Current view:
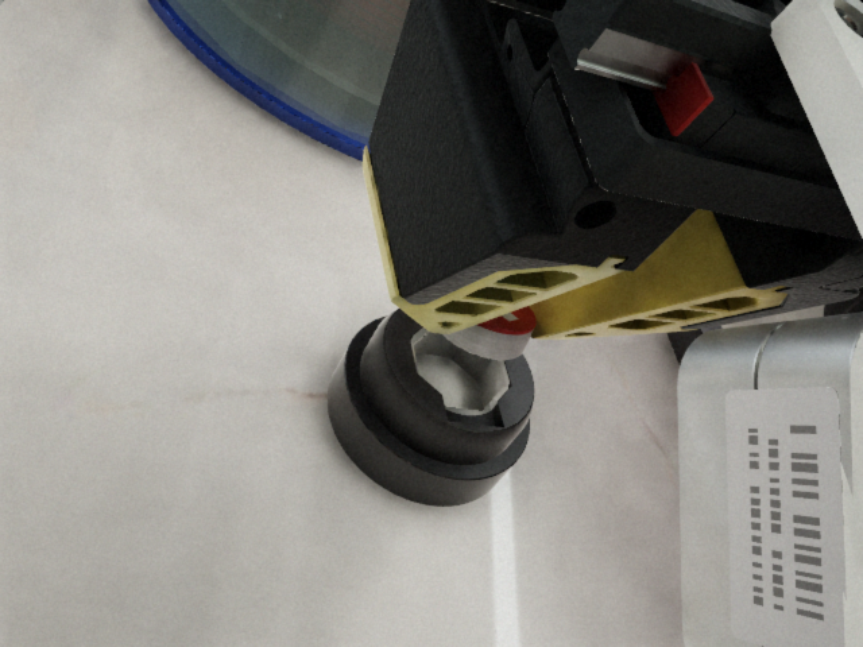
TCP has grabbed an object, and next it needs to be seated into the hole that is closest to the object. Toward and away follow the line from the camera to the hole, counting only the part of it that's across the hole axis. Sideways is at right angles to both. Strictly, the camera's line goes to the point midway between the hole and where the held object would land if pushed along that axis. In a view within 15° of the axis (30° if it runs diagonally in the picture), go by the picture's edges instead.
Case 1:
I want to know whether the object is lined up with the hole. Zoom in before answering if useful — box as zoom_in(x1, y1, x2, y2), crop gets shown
zoom_in(290, 230, 580, 520)
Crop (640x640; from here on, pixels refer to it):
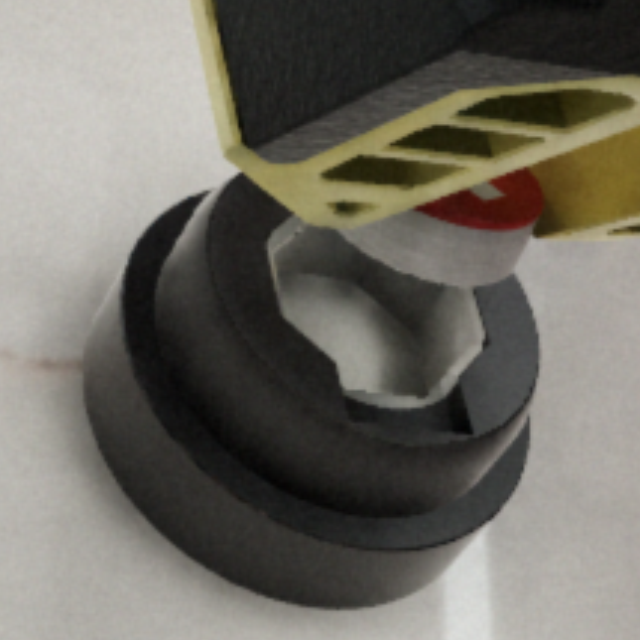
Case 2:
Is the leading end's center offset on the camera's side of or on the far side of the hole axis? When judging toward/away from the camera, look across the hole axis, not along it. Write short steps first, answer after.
Leading end at x=416, y=225, hole at x=382, y=303
Gap along the axis ≈ 15.7 mm
Pushed straight in, it lands at x=352, y=316
Its miss has a component of 28.3 px towards the camera
Scale that way ≈ 6.13 px/mm
Offset = 28.3 / 6.13 = 4.6 mm
Answer: camera's side
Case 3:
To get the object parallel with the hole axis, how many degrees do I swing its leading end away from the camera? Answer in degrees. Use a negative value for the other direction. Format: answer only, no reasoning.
12
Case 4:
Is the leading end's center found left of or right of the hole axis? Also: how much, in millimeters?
left, 1.8 mm
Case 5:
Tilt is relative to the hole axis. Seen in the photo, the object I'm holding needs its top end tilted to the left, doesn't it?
No
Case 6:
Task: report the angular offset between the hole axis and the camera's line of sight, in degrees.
48°
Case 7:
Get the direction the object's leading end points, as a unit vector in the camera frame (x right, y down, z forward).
[-0.33, 0.83, 0.46]
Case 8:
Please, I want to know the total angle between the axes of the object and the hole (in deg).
16°
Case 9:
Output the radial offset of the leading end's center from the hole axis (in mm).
5.0 mm
